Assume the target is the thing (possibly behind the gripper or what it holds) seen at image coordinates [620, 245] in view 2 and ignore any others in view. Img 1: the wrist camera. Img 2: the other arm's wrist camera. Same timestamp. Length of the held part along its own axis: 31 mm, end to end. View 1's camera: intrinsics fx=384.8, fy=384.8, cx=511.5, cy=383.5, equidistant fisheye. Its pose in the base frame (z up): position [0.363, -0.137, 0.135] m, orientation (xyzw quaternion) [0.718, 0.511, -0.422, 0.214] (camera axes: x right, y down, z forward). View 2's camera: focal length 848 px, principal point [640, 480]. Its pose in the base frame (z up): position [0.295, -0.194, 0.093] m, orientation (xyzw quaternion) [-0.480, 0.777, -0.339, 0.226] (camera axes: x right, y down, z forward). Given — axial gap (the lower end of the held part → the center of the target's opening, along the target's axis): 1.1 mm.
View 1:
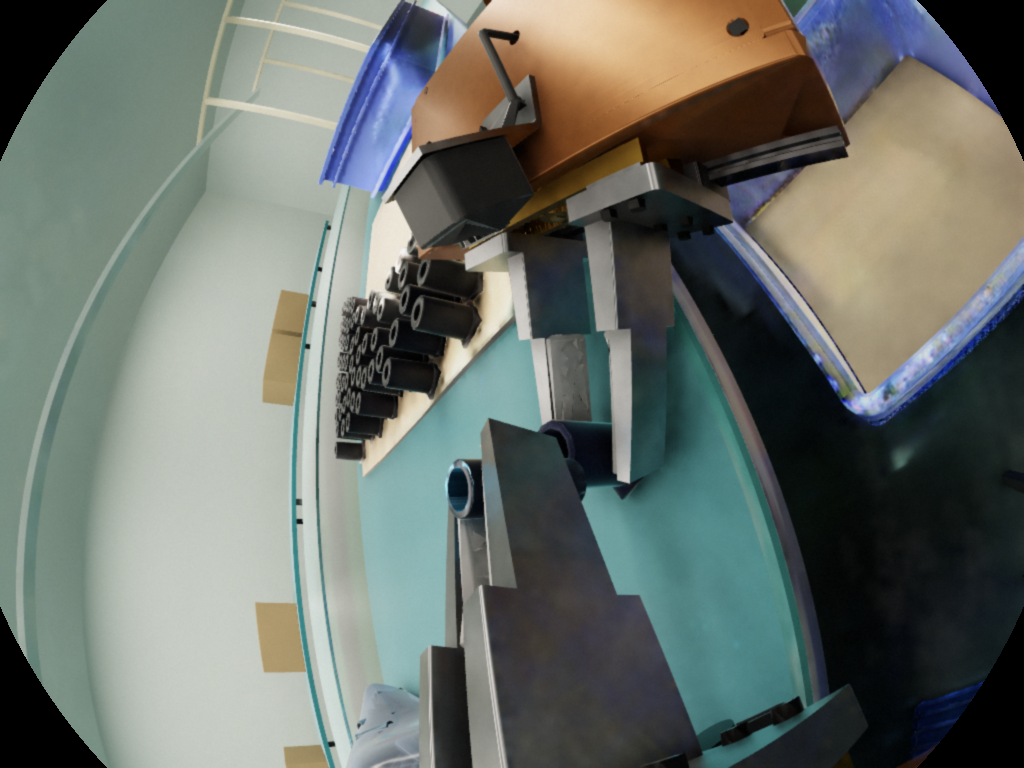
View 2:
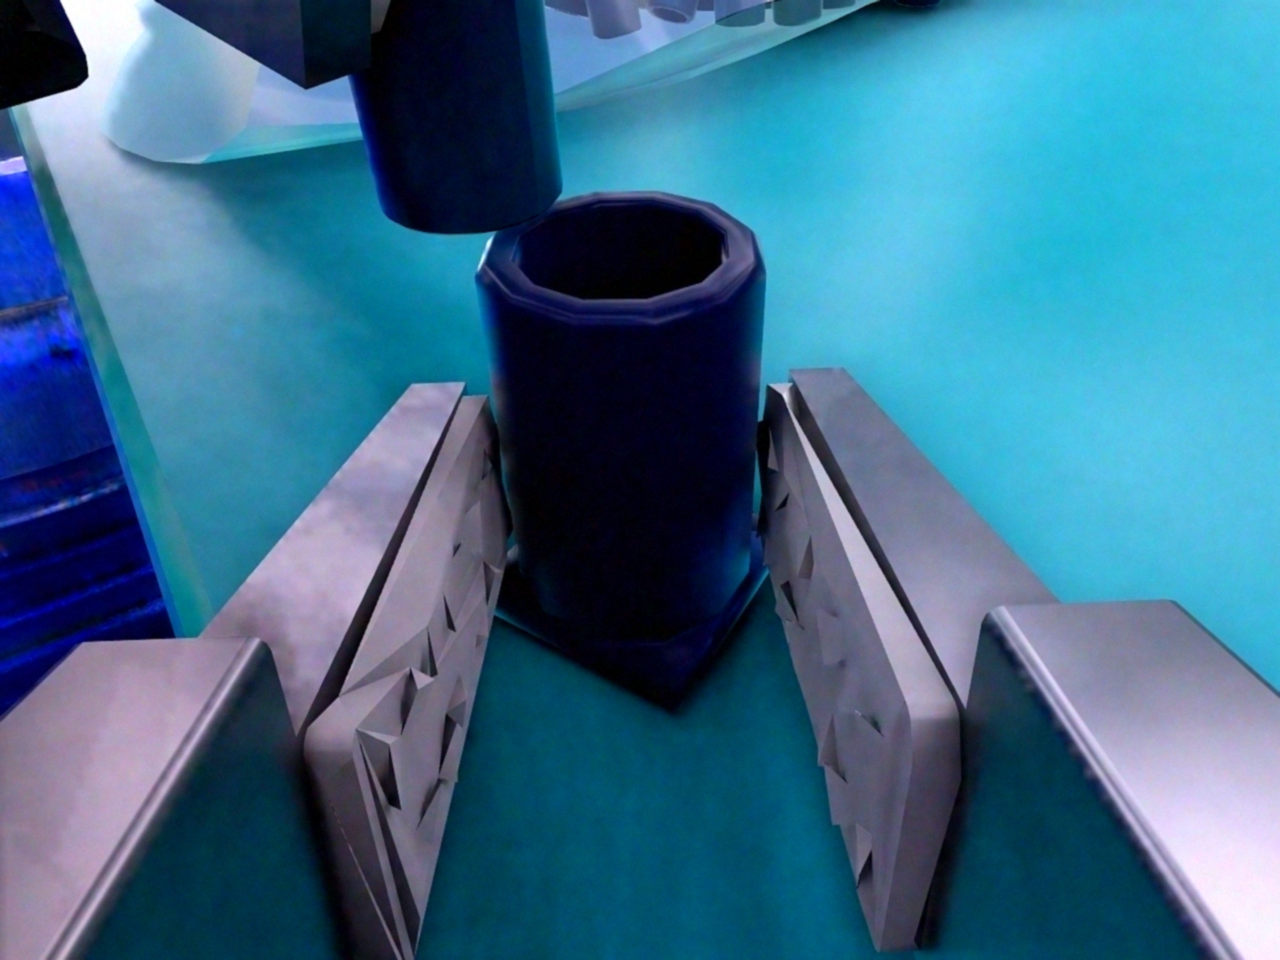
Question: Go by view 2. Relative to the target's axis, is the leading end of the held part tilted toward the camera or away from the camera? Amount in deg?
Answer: 1.1 degrees toward
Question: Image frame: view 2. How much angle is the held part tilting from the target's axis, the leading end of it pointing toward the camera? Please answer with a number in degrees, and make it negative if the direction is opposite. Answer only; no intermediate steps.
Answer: +1.1
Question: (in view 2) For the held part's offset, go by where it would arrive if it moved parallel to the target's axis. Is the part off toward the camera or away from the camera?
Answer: away from the camera
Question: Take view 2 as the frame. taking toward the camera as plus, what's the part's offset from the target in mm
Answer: -6.5 mm
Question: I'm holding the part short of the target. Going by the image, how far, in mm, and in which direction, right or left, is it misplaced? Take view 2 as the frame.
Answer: 9.5 mm, left
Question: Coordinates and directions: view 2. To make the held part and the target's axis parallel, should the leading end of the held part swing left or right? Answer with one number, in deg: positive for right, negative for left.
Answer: -0.7
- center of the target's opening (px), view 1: [550, 454]
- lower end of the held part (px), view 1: [569, 483]
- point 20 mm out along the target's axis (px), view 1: [486, 452]
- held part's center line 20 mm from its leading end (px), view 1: [502, 487]
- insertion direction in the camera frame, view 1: [0.82, 0.12, 0.55]
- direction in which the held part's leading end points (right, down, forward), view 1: [0.82, 0.11, 0.56]
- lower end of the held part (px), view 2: [473, 199]
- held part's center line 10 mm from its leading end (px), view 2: [446, 41]
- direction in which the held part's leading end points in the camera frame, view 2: [0.04, 0.76, 0.65]
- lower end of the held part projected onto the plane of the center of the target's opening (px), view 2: [476, 214]
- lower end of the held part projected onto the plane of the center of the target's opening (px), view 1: [573, 482]
